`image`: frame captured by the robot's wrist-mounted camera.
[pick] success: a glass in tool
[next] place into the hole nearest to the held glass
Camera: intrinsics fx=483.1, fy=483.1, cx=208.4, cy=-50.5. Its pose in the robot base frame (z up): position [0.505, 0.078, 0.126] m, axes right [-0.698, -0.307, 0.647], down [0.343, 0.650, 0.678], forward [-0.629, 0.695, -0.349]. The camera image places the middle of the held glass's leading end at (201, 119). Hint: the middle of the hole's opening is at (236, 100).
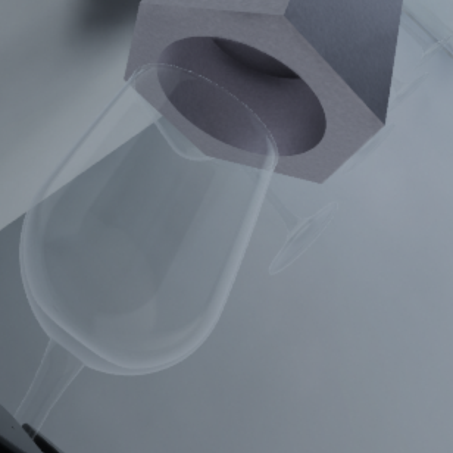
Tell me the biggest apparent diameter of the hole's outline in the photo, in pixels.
182 px
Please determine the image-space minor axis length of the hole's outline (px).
98 px
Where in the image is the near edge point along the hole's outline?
(260, 50)
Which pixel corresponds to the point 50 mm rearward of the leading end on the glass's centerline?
(109, 277)
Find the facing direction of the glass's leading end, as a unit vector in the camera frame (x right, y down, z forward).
[0.47, -0.60, 0.64]
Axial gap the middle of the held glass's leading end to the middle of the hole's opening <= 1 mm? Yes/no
No
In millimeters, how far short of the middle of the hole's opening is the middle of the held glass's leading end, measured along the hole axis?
9.2 mm
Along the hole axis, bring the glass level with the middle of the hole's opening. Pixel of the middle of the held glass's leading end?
(212, 97)
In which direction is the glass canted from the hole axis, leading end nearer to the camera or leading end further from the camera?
Nearer
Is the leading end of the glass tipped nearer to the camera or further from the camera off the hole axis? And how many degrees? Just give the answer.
Nearer, 4°
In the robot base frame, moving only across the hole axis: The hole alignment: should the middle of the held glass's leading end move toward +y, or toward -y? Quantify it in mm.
-y, 5.8 mm
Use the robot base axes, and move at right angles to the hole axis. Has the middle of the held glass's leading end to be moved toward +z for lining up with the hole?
Yes
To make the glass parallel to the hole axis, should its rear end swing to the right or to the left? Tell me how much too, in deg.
Right, 5°
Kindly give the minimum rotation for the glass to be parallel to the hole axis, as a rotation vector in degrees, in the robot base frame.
[2, -4, -5]
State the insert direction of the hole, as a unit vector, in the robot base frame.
[-0.92, 0.00, -0.40]
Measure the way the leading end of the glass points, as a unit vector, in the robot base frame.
[-0.94, -0.09, -0.32]
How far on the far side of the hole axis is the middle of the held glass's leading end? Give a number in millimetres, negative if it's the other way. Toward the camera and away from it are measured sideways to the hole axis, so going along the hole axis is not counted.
4.8
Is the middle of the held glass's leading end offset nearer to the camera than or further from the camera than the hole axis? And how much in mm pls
Further, 4.8 mm
